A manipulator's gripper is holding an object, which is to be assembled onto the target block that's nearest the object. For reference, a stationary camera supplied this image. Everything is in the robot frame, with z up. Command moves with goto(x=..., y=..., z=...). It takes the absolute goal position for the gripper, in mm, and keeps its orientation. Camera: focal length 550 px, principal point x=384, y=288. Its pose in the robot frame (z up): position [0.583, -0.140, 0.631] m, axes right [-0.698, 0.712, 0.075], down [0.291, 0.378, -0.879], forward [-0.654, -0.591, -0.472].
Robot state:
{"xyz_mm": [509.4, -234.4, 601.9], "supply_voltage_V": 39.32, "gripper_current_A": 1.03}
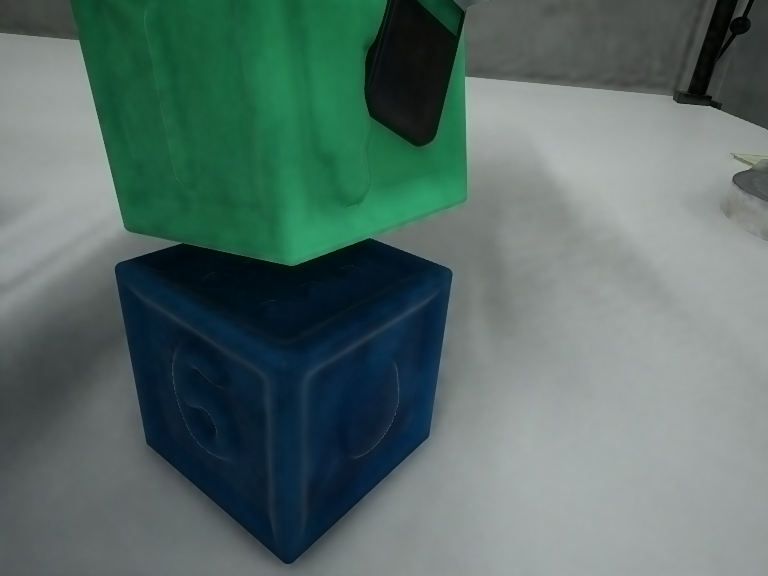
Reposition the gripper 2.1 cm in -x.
goto(x=488.4, y=-234.4, z=601.9)
